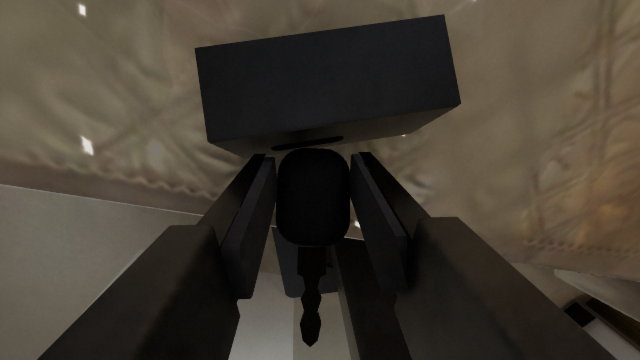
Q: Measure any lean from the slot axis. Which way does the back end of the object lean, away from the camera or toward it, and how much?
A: Toward the camera, 5.6 degrees.
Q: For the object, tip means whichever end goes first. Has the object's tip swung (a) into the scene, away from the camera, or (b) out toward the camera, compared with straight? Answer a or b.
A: a
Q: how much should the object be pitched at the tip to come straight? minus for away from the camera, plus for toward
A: +5.6°
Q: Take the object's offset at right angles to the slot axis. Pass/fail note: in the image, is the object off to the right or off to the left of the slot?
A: Off to the right
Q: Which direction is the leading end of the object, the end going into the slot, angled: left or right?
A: right
